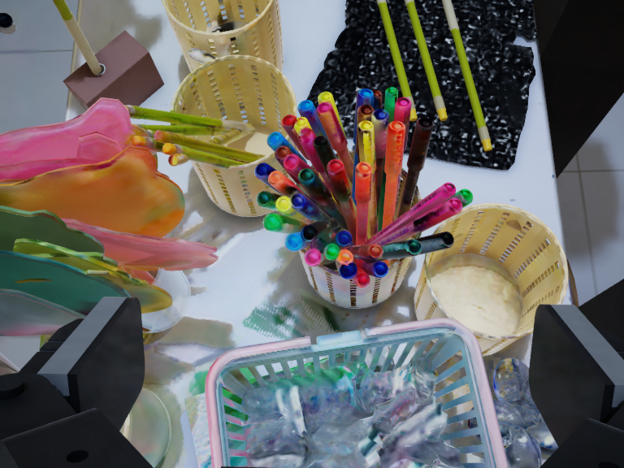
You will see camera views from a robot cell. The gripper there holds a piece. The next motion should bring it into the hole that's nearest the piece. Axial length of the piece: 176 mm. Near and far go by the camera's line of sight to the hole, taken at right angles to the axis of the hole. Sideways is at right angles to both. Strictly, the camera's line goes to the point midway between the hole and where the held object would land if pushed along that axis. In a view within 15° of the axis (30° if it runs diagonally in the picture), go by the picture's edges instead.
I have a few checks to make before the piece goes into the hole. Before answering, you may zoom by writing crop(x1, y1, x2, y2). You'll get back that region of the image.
crop(40, 20, 140, 120)
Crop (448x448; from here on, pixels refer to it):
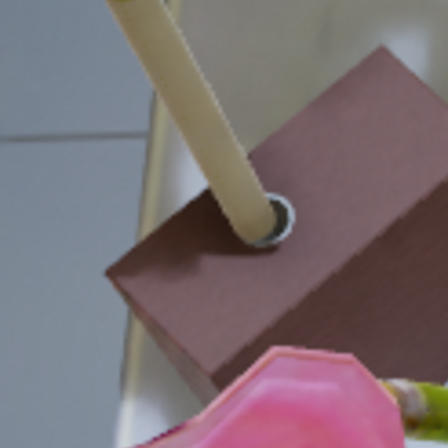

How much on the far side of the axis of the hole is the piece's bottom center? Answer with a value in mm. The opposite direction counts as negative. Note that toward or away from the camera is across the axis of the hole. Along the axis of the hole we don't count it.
-2.9

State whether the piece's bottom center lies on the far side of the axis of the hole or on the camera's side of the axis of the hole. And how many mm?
2.9 mm to the camera's side

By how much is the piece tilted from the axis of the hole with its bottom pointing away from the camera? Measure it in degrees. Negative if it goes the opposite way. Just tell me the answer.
-3.1

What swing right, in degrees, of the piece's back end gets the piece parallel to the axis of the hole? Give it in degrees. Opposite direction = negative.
-2.7

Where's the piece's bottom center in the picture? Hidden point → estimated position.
x=257, y=227

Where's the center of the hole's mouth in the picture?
x=264, y=220

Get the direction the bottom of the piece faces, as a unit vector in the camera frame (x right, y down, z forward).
[0.03, 0.38, 0.93]

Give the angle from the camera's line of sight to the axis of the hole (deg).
36.9

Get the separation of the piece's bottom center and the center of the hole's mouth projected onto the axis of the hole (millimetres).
3.1

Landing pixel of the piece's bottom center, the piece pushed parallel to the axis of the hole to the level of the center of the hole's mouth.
x=264, y=236

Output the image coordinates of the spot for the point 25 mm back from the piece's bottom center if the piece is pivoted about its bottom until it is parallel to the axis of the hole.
x=205, y=144
